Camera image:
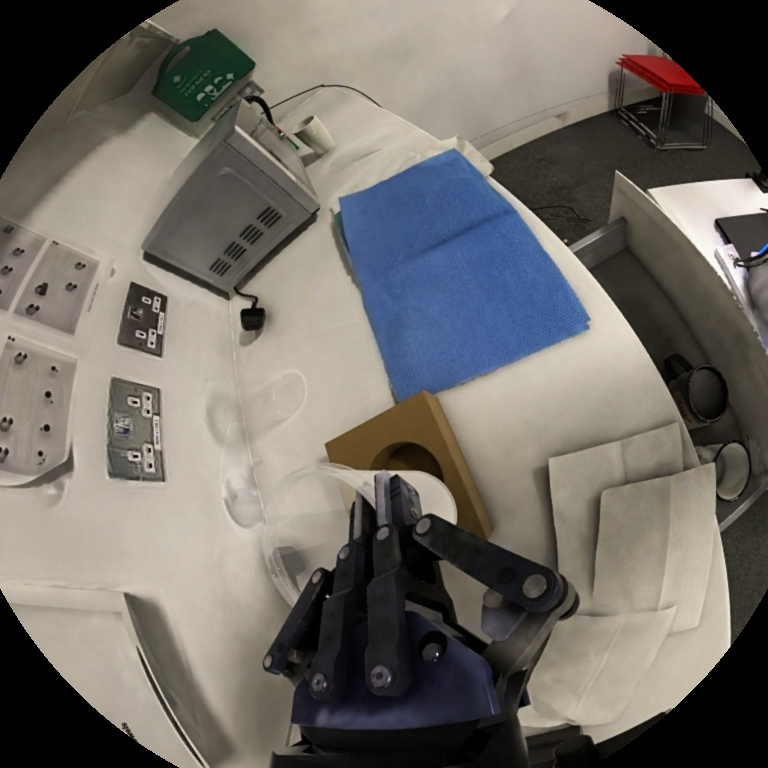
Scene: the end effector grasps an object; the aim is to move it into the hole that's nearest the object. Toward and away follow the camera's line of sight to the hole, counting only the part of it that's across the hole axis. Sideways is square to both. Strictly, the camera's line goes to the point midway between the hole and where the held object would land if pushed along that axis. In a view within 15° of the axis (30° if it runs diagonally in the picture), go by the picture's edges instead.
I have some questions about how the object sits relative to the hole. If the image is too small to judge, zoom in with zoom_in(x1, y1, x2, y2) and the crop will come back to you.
zoom_in(270, 370, 540, 640)
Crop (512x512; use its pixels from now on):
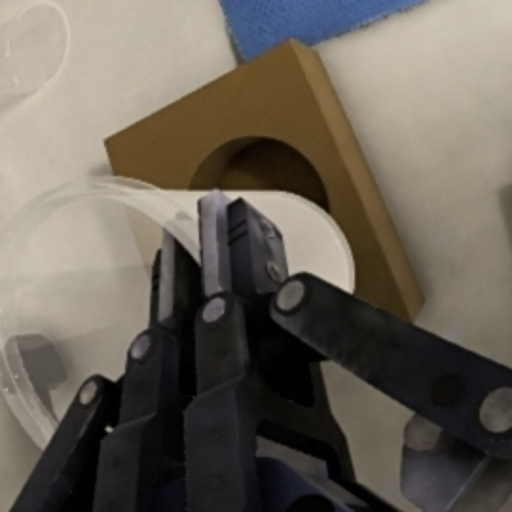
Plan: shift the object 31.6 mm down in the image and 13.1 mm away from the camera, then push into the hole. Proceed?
Not yet. That move goes the wrong way. Shift the object 31.6 mm up in the image and 13.1 mm away from the camera. Then slide it straight in.
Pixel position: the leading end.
x=273, y=272
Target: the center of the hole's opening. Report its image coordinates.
x=253, y=214
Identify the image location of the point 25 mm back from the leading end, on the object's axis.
x=251, y=283
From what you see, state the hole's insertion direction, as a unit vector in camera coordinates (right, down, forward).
[0.47, 0.21, 0.86]
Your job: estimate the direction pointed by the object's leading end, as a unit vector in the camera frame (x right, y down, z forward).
[0.47, 0.20, 0.86]
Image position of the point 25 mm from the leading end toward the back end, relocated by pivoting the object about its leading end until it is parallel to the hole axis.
x=251, y=283
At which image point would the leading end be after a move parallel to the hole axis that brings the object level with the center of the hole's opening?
x=294, y=262
